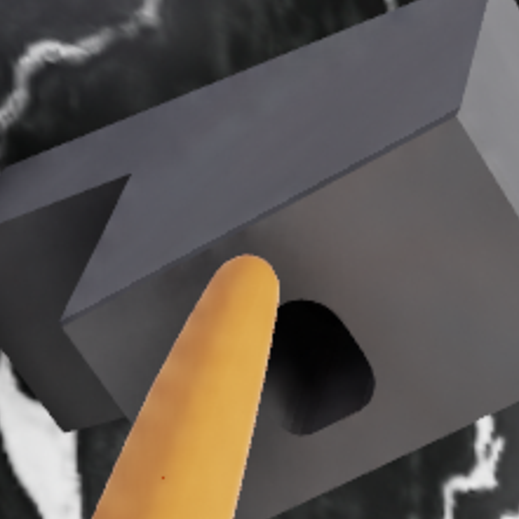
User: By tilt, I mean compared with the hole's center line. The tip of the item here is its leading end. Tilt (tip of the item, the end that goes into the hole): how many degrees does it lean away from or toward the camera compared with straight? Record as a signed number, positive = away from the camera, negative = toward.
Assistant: -9°

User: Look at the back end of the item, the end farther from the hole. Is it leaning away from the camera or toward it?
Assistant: Away

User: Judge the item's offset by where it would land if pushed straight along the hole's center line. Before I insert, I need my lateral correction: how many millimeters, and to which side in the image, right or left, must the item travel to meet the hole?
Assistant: 5 mm, right

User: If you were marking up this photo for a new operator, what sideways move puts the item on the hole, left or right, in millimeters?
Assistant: Right, 5 mm

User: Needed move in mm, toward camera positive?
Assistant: -7 mm
